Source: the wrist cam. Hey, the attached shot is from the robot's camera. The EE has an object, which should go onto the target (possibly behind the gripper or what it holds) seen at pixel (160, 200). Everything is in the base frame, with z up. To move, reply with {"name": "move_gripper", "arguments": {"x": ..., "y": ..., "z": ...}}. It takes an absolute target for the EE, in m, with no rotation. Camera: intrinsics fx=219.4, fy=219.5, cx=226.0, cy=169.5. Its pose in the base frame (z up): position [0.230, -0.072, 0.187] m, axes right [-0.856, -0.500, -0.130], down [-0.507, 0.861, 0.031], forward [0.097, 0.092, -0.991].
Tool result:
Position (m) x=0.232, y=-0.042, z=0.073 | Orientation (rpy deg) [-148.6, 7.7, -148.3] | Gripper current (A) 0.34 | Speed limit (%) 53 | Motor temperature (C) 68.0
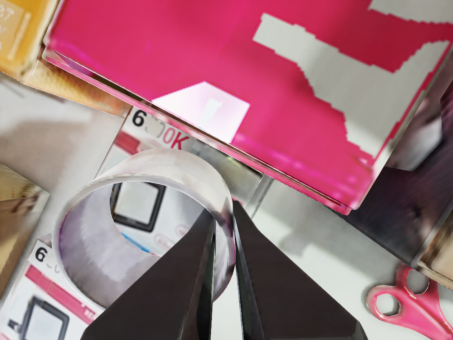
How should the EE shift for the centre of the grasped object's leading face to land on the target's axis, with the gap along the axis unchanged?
{"name": "move_gripper", "arguments": {"x": 0.244, "y": -0.037, "z": 0.073}}
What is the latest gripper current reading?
0.34 A
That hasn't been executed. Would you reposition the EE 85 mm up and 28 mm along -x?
{"name": "move_gripper", "arguments": {"x": 0.204, "y": -0.042, "z": 0.158}}
